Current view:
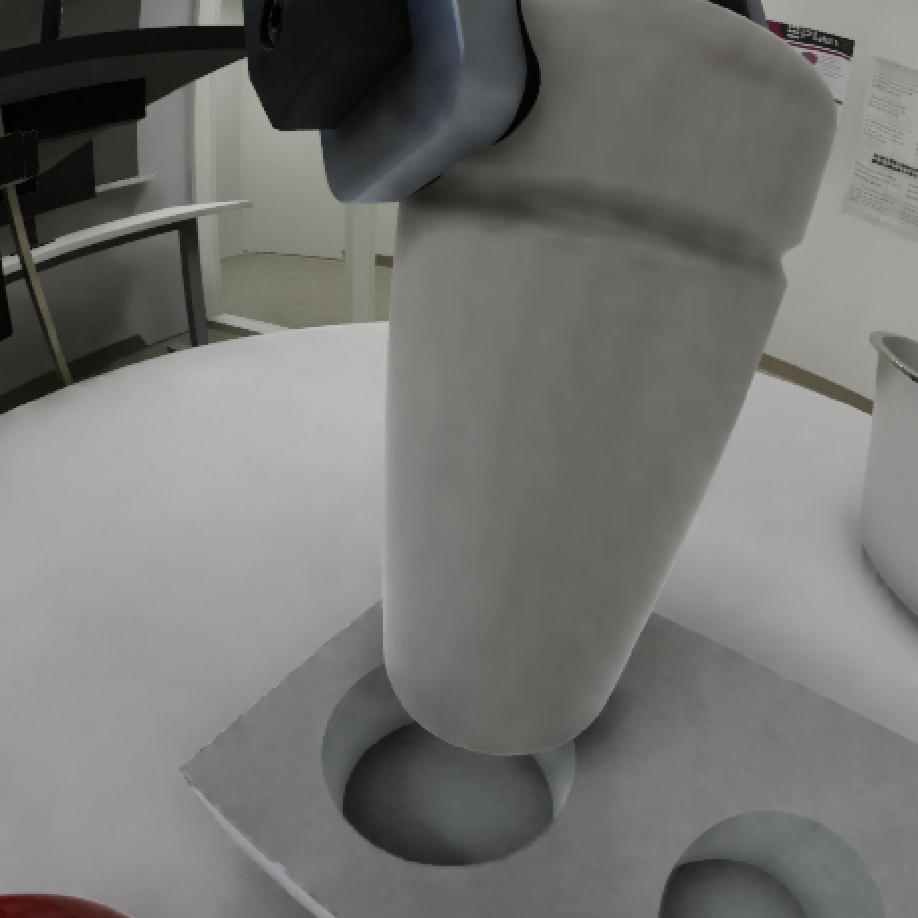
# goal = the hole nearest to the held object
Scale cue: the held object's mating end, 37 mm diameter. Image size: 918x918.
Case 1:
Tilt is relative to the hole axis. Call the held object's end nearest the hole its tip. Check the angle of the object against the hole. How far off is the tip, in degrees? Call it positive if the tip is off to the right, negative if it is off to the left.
-3°

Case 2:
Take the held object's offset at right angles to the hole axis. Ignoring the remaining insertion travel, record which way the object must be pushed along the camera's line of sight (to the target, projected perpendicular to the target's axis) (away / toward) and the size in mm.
Toward, 15.7 mm

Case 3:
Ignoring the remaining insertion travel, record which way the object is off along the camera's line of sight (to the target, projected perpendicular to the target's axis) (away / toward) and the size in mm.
Away, 15.7 mm

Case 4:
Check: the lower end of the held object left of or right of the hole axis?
Right

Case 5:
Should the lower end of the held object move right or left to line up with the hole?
Left

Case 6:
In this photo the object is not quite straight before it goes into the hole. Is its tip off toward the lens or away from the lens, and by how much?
Away from the lens, 2°

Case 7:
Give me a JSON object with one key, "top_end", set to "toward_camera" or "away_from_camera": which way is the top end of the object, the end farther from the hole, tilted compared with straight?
{"top_end": "toward_camera"}

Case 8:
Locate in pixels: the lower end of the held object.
[498, 661]

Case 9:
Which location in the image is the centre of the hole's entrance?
[448, 745]

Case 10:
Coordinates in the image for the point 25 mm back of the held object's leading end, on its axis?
[524, 545]

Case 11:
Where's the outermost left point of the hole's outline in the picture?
[324, 732]

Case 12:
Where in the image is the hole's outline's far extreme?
[459, 650]

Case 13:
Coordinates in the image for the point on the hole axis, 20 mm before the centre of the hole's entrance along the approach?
[450, 659]

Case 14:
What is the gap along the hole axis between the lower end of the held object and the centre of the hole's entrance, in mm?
1.7

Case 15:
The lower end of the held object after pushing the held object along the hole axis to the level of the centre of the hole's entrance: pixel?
[497, 667]
